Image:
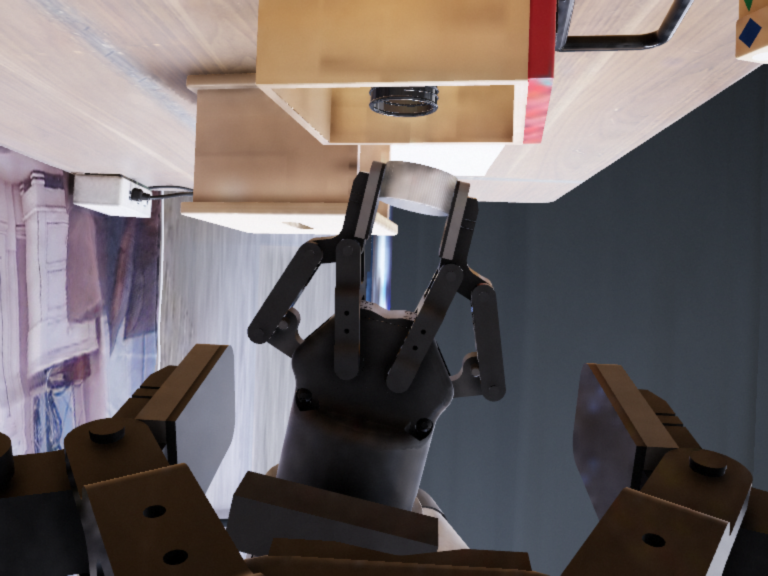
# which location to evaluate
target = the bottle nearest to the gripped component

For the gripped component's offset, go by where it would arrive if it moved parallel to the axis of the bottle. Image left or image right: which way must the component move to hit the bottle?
Image left

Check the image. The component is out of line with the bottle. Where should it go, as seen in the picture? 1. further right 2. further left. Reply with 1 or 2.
2

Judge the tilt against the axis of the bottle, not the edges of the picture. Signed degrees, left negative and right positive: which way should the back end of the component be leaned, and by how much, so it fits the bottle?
+11.6°

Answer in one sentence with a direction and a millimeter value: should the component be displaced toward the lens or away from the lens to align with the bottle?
It should be displaced 20.9 mm toward the lens.

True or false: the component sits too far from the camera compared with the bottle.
True
